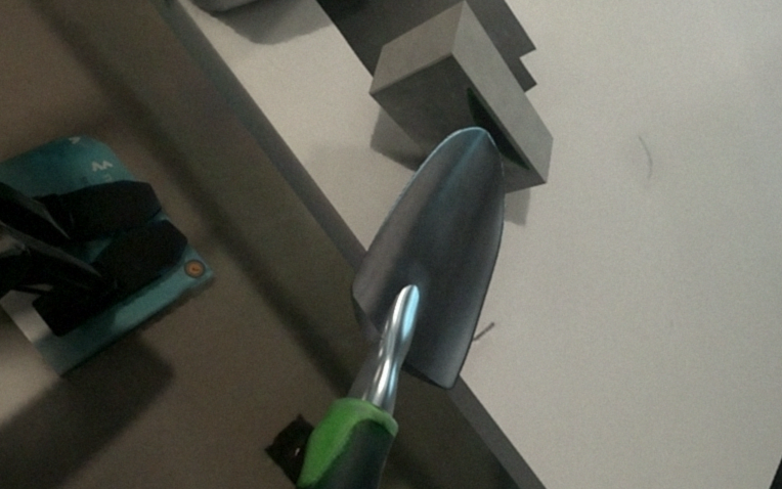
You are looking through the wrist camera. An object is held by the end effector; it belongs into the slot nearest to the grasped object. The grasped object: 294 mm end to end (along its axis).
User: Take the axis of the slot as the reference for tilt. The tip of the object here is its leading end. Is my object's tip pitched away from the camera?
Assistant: Yes.
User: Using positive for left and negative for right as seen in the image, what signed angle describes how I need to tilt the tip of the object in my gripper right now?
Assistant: 11°
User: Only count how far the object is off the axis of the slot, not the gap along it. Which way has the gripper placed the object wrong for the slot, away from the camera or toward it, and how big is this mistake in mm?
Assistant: Away from the camera, 1.9 mm.
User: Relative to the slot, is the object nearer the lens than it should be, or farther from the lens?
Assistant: Farther
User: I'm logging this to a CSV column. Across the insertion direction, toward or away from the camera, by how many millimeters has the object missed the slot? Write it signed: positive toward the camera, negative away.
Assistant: -1.9
